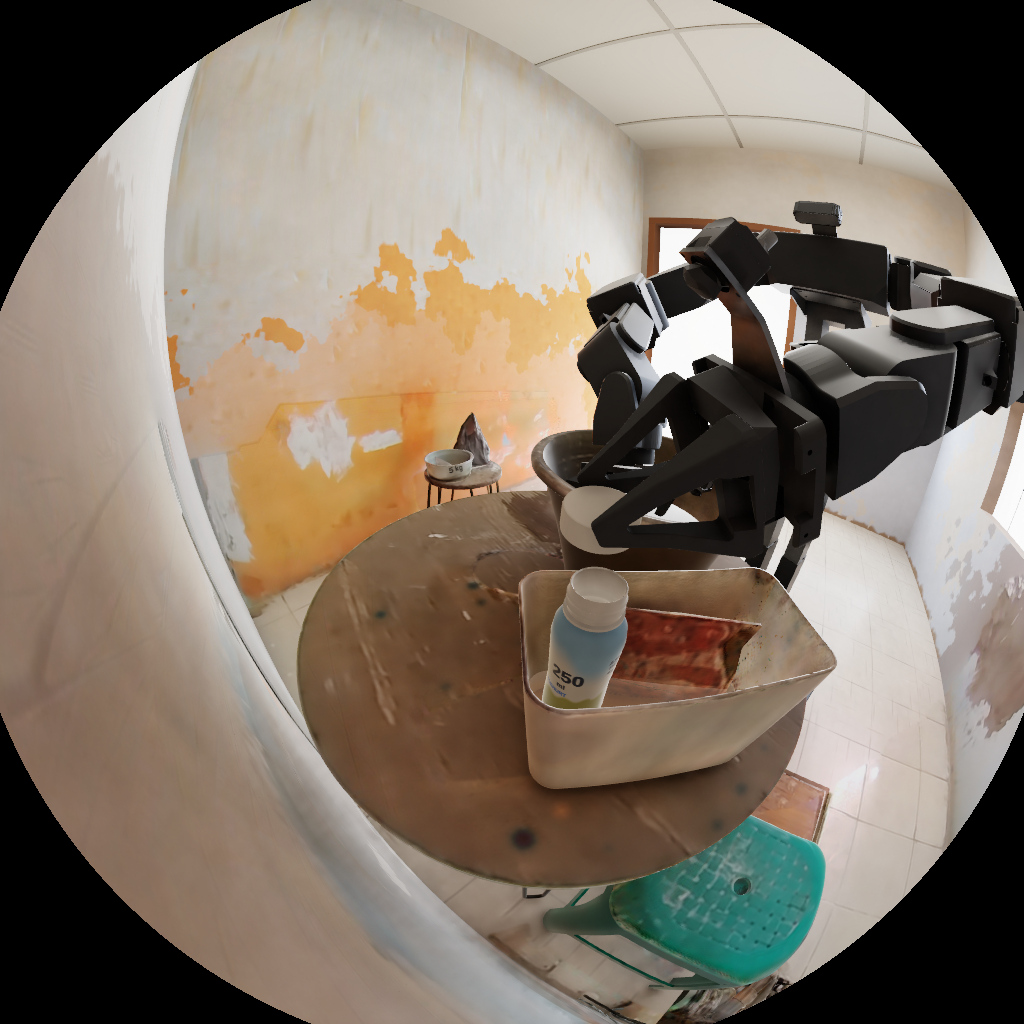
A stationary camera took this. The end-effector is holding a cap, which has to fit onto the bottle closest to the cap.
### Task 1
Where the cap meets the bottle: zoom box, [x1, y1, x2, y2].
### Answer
[490, 470, 650, 630]
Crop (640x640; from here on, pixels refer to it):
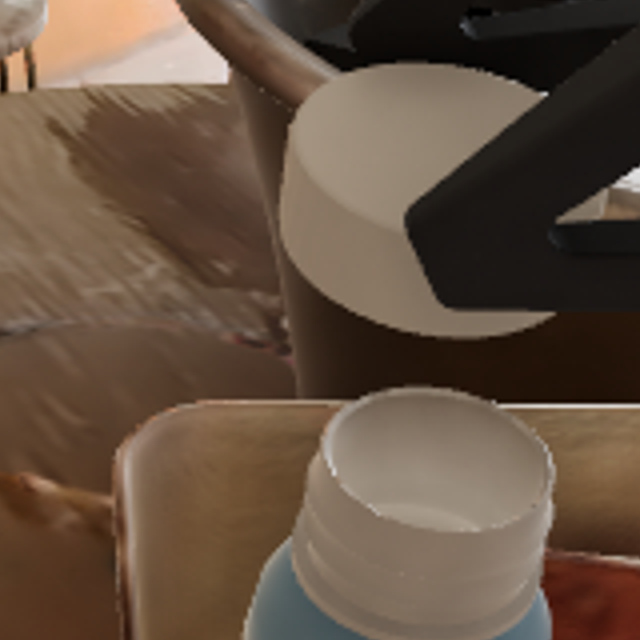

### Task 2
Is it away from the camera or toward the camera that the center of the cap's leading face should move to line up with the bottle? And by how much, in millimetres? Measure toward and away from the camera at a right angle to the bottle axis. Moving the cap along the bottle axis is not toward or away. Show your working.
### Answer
Bottom at (433, 233), bottle at (438, 455)
Gap along the axis ≈ 37.3 mm
Pushed straight on, it lands at (394, 456)
Its miss has a component of 9.5 px toward the camera
Scale that way ≈ 4.27 px/mm
Offset = 9.5 / 4.27 = 2.2 mm
Final answer: 2.2 mm away

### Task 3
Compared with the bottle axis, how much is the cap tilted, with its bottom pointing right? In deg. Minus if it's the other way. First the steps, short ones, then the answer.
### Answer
Bottom at (433, 233)
10 mm back along its center line: (446, 170)
If it were straight, that would be at (444, 165)
The difference has a component of 2.5 px right
At about 7.84 px/mm, that's 2.5 / 7.84 = 0.3 mm
Its top leans asin(0.3 / 10) = 2° that way, so its bottom points left
Final answer: -2

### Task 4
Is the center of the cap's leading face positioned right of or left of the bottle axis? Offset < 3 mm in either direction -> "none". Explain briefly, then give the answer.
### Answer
Bottom at (433, 233), bottle at (438, 455)
Gap along the axis ≈ 37.3 mm
Pushed straight on, it lands at (394, 456)
Its miss has a component of 43.3 px left
Scale that way ≈ 6.91 px/mm
Offset = 43.3 / 6.91 = 6.3 mm
Final answer: Left

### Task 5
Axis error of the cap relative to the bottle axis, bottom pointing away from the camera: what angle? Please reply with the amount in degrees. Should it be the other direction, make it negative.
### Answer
7

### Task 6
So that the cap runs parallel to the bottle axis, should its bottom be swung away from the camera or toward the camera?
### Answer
Toward

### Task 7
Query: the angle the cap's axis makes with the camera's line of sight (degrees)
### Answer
53

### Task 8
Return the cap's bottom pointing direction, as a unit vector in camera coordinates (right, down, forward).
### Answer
[-0.02, 0.81, 0.58]
